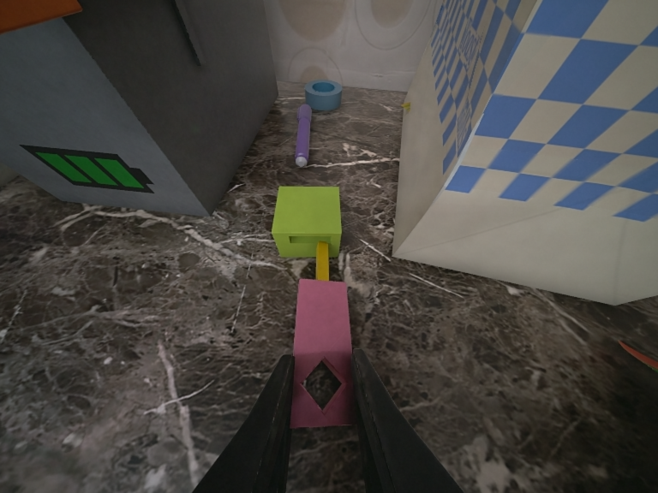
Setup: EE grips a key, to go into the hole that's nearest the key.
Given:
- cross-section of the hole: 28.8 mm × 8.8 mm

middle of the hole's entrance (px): [310, 239]
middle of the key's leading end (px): [322, 243]
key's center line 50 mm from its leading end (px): [322, 314]
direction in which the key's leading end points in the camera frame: [-0.02, -0.80, 0.61]
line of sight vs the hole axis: 57°
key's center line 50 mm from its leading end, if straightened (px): [322, 317]
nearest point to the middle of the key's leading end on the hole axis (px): [310, 240]
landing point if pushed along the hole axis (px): [322, 242]

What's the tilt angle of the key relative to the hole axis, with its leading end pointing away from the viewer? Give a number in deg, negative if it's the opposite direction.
6

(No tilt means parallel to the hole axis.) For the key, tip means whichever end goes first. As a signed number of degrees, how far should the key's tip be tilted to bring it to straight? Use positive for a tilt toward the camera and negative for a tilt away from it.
+6°

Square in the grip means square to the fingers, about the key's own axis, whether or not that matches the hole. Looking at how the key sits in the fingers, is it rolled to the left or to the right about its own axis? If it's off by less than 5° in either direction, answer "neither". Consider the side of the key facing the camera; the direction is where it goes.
right

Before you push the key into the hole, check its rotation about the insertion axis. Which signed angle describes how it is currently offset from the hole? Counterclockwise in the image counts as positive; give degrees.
-11°

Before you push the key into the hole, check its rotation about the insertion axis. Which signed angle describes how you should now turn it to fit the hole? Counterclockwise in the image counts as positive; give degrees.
+11°
